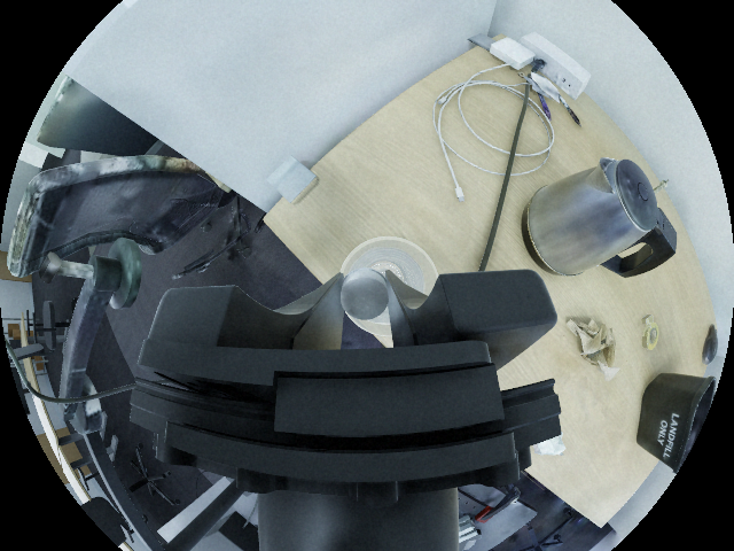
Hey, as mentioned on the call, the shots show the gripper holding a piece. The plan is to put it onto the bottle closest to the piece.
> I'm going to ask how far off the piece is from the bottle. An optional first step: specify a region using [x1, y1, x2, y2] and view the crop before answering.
[290, 220, 410, 340]
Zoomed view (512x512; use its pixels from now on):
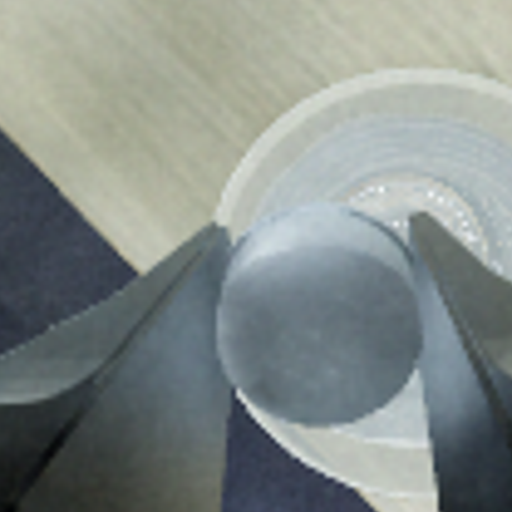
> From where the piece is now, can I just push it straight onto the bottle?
No. Tilt the piece's back end 5 degrees left and 25 degrees up in the image, pivoting on its leading end. Move the piece 10.4 mm right and 6.2 mm up in the image. Then slide it straight on.
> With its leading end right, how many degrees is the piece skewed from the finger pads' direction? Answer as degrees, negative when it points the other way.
0
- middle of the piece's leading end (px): (320, 301)
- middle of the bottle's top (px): (400, 260)
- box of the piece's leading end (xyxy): [215, 201, 426, 394]
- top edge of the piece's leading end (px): (319, 201)
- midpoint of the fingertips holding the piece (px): (311, 238)
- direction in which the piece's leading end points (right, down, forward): [0.02, -0.35, 0.94]
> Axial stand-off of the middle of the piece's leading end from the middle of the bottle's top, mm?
Can't tell exactly from nearly end-on: probably 6 to 22 mm. A side view would settle it.
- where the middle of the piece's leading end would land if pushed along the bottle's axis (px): (327, 303)
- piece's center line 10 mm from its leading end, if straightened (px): (311, 299)
